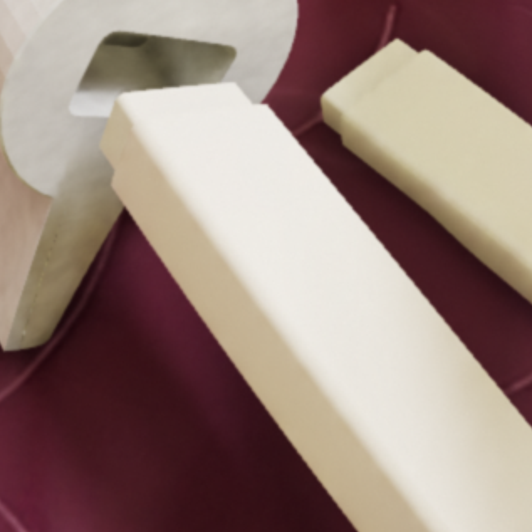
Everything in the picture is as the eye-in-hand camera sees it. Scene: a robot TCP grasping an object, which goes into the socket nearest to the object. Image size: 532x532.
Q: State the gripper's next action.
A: Twist the object 9 degrees clockwise, as seen from its tail end. Move the object 2.3 mm right and 1.8 mm toward the camera. Then slide it straight in.
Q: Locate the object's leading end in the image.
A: (169, 114)
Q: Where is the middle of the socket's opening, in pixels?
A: (155, 78)
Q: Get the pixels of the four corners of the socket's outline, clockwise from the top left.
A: (106, 29), (242, 47), (197, 120), (64, 115)
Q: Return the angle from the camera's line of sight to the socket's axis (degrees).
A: 48
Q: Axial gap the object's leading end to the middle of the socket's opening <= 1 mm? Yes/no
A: no
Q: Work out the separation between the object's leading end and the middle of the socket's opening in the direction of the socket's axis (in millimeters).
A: 10.2
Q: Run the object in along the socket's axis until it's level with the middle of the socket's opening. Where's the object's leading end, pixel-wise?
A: (150, 88)
